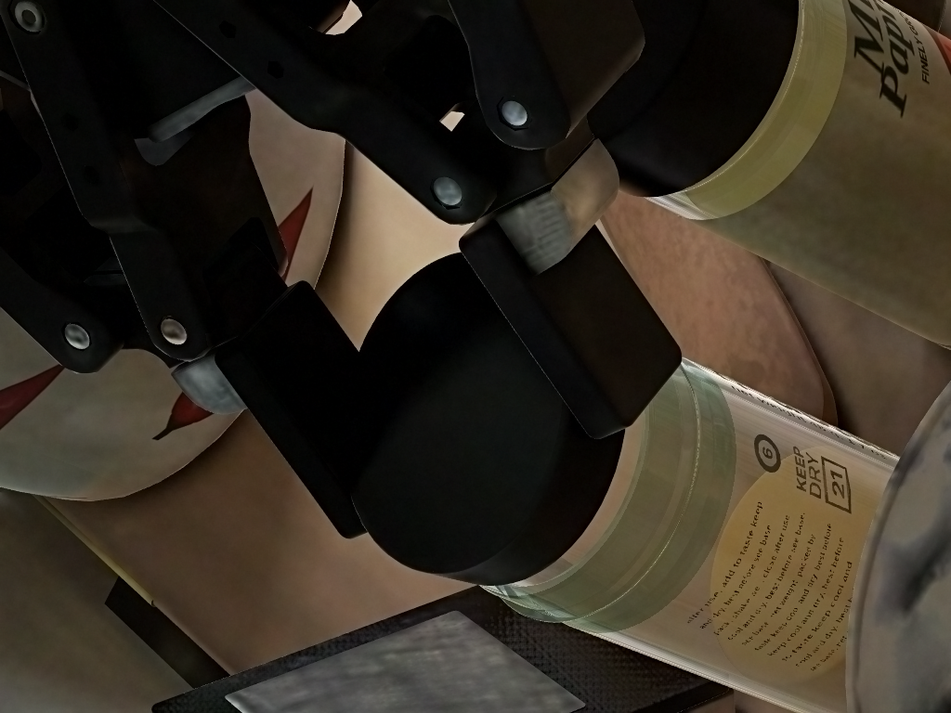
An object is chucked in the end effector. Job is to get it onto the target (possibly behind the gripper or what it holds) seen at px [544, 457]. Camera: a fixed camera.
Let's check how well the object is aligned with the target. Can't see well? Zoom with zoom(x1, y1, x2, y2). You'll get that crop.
zoom(280, 173, 820, 713)
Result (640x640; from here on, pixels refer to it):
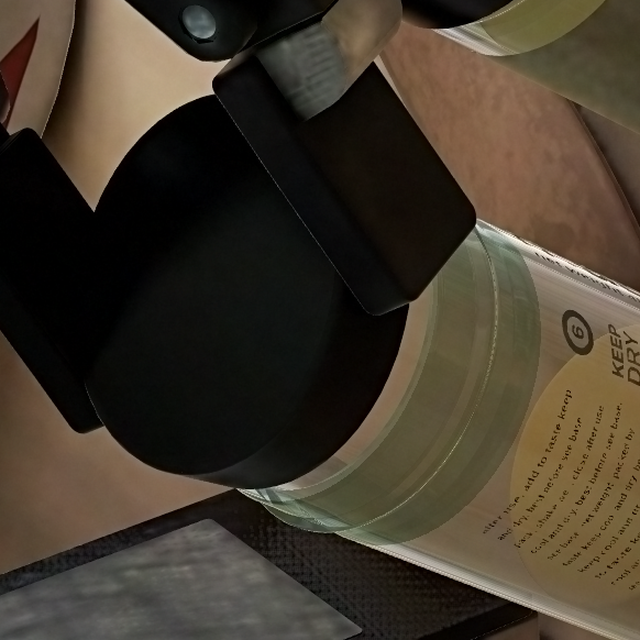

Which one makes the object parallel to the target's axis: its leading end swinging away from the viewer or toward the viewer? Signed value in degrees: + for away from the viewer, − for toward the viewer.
-5

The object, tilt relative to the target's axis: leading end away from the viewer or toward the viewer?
Away

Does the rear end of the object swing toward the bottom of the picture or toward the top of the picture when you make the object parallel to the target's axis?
Up

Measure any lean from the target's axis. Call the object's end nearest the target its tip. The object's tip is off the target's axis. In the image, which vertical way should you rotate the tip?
Down

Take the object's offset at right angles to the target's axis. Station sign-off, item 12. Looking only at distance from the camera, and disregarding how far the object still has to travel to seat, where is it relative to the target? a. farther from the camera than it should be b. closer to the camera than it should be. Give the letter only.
a

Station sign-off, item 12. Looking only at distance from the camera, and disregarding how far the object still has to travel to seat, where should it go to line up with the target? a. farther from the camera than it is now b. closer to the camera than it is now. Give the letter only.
b
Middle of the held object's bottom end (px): (270, 296)
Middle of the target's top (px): (313, 336)
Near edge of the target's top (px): (421, 382)
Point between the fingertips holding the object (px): (286, 349)
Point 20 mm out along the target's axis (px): (204, 291)
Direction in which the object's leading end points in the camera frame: [0.71, 0.17, 0.69]
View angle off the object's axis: 46 degrees
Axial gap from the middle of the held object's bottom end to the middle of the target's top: 7.8 mm
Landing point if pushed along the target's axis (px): (312, 314)
